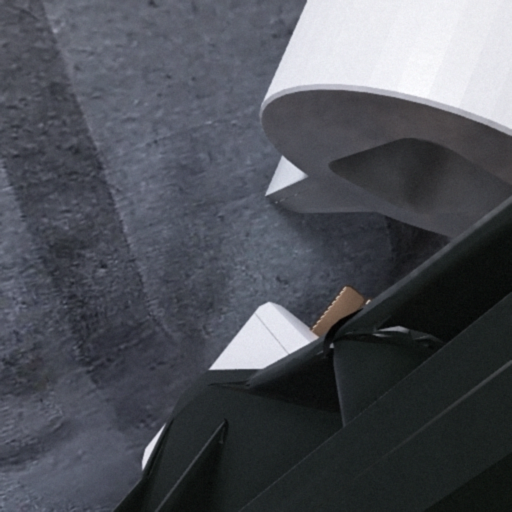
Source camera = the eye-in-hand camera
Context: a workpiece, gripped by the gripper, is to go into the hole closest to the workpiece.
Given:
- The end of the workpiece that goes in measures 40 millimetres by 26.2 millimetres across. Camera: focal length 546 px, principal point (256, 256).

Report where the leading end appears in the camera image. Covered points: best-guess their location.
(368, 297)
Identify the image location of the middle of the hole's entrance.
(416, 182)
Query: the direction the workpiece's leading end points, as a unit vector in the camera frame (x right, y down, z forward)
[0.63, -0.78, 0.01]
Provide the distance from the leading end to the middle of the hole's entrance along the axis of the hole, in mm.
26.0
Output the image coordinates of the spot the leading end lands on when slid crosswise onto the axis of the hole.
(371, 295)
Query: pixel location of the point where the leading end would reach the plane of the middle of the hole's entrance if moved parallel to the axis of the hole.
(411, 189)
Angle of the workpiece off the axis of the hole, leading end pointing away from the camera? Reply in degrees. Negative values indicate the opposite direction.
-1
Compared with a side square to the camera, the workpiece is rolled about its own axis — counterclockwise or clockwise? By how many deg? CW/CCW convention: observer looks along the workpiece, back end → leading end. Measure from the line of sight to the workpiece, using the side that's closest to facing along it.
28° clockwise
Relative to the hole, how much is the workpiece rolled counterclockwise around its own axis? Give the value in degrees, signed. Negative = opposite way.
0
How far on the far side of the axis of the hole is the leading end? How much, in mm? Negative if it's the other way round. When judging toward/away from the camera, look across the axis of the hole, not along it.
5.7
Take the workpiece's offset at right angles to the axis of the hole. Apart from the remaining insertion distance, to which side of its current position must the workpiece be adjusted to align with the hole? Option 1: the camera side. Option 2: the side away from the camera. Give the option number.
1
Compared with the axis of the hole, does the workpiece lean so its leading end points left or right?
Right
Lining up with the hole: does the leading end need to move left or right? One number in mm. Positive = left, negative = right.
-0.3
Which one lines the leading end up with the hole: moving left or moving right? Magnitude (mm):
0.3 mm right
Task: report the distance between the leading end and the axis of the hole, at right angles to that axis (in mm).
5.7
